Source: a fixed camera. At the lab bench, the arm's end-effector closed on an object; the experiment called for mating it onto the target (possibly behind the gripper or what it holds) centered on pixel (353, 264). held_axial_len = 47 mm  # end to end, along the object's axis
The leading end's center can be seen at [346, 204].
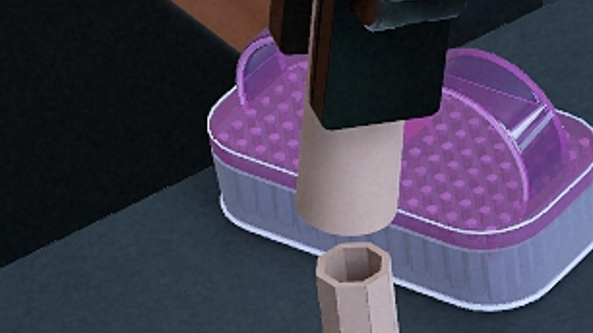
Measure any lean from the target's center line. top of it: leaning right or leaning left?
right
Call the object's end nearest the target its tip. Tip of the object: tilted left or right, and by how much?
Left by 9°
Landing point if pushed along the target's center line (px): [353, 265]
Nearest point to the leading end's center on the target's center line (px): [345, 203]
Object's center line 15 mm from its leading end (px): [352, 136]
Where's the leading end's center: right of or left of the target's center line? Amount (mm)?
Right, 0.1 mm
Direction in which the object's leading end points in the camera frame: [-0.05, 0.77, 0.63]
